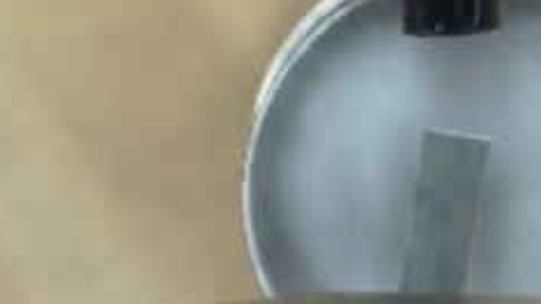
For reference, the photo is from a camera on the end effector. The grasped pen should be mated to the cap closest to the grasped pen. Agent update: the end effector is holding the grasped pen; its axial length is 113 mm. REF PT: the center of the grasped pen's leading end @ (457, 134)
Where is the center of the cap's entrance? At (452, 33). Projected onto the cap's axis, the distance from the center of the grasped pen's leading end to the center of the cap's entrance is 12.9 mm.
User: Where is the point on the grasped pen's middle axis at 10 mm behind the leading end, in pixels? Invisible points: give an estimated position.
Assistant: (445, 209)
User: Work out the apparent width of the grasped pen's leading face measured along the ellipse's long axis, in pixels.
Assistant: 69 px
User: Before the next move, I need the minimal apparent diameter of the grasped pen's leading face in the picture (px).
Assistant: 4 px
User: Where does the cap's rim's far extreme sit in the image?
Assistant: (452, 35)
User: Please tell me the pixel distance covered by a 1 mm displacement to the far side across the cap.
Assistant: 0.3
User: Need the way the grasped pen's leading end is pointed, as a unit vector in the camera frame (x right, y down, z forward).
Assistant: [0.15, -0.98, -0.16]
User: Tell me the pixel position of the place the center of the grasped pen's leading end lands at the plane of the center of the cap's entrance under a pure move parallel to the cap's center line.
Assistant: (452, 33)
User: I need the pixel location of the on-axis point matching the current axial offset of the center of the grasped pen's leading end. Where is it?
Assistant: (457, 134)
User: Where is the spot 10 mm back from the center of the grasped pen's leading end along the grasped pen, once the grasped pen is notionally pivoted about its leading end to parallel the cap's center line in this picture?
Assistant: (461, 210)
